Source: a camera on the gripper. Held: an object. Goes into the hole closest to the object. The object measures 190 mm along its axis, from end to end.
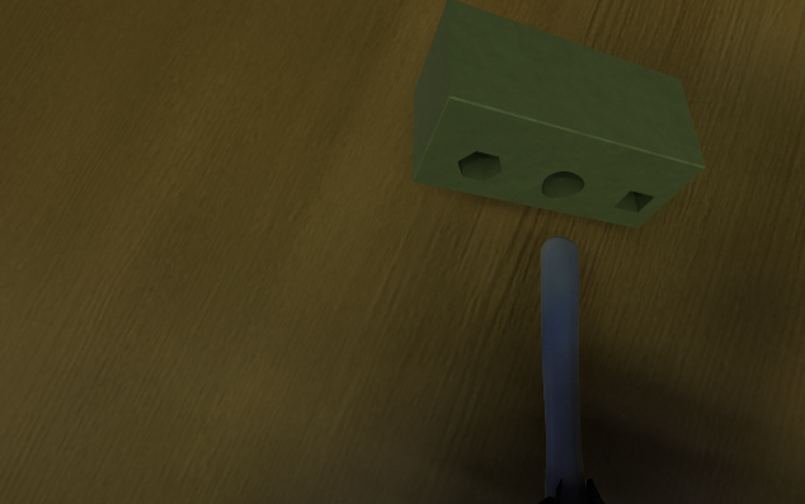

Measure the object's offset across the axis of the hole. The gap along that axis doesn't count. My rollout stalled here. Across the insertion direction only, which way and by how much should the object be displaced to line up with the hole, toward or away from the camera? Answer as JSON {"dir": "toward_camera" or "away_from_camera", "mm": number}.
{"dir": "toward_camera", "mm": 9.7}
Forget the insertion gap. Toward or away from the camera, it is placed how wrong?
Too far away from the camera
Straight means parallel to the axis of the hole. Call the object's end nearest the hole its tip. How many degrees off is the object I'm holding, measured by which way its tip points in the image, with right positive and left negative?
5°
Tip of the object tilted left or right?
Right
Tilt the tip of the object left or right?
Left
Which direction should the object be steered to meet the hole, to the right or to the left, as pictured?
It should be steered to the right.
